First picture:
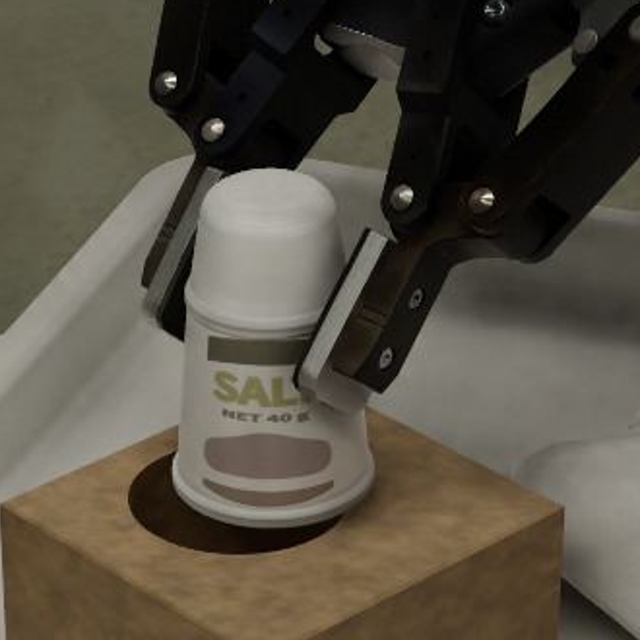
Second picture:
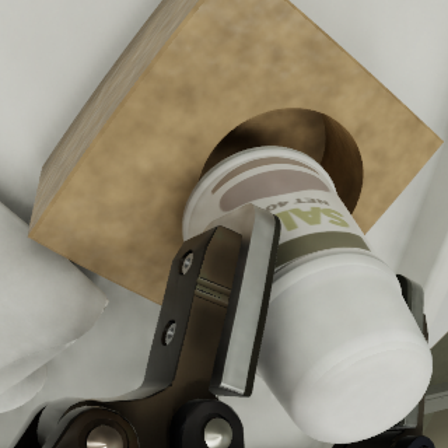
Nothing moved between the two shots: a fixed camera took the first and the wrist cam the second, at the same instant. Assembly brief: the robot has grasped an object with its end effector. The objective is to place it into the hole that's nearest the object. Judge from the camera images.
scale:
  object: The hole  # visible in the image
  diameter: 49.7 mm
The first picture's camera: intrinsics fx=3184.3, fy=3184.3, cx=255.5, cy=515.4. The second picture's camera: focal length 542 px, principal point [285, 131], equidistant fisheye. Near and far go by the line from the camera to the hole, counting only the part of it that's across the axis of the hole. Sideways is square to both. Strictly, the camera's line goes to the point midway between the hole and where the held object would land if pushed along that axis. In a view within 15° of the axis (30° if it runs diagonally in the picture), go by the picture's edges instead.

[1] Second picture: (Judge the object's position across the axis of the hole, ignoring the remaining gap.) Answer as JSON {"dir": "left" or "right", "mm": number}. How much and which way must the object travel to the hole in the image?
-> {"dir": "right", "mm": 9.7}

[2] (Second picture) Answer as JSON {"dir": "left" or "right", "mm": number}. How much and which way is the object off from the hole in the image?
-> {"dir": "left", "mm": 9.7}

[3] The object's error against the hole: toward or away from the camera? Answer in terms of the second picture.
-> Away

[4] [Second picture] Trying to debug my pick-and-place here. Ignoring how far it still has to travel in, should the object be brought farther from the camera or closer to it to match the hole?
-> Closer

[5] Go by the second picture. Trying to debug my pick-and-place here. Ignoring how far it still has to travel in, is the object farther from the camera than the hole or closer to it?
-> Farther
